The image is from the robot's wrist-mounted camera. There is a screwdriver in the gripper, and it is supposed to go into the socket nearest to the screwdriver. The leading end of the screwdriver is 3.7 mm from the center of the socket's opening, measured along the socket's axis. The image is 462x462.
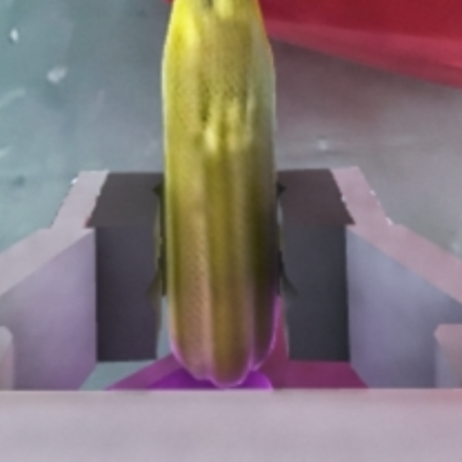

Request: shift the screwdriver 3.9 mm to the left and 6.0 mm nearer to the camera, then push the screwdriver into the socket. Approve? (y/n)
No. Tilt the screwdriver's tail end 4° to the left and 21° further from the camera, pivoting on its leading end. Then make that move, and push it straight in.

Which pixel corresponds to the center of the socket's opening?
(202,404)

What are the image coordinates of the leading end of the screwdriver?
(221,346)

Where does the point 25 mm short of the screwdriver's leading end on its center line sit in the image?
(218,193)

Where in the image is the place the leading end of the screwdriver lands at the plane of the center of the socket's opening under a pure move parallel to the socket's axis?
(224,376)
